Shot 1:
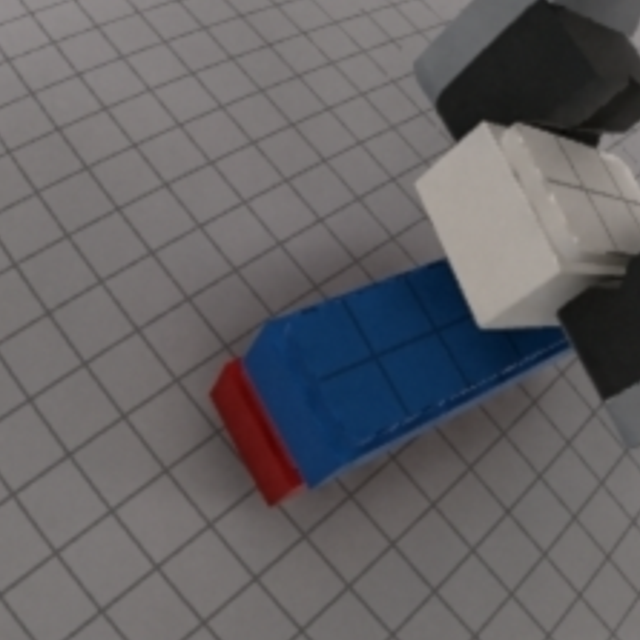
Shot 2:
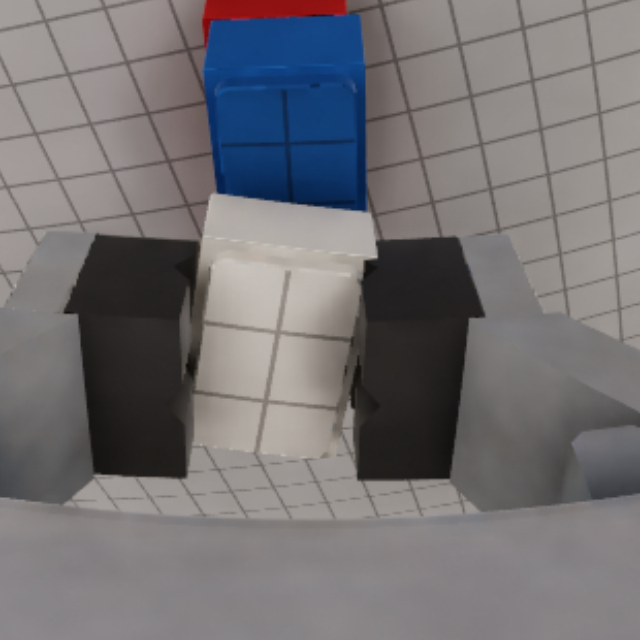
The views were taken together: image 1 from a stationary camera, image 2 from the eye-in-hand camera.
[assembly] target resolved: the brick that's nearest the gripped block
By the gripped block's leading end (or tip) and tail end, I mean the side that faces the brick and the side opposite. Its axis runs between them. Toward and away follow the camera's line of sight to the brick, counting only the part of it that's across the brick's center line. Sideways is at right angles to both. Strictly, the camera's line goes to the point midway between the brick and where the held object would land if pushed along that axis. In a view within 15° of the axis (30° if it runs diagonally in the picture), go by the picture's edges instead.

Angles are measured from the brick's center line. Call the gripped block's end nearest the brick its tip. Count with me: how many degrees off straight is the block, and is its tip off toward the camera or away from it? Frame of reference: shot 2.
16 degrees, away from the camera.
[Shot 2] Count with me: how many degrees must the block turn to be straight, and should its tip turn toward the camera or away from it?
16 degrees, toward the camera.
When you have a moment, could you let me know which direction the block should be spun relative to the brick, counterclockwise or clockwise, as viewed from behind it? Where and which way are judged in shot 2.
Counterclockwise
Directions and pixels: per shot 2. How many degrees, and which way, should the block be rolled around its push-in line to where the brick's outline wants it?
11° counterclockwise.
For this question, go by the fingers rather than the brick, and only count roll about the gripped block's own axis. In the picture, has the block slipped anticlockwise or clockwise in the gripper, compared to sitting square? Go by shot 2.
clockwise
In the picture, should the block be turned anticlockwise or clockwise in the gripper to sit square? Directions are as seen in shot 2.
anticlockwise
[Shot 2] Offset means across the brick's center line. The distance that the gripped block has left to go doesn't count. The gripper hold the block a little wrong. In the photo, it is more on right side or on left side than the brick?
Left side
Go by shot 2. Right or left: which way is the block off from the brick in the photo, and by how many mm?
Left, 1.9 mm
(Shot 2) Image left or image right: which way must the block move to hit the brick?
Image right
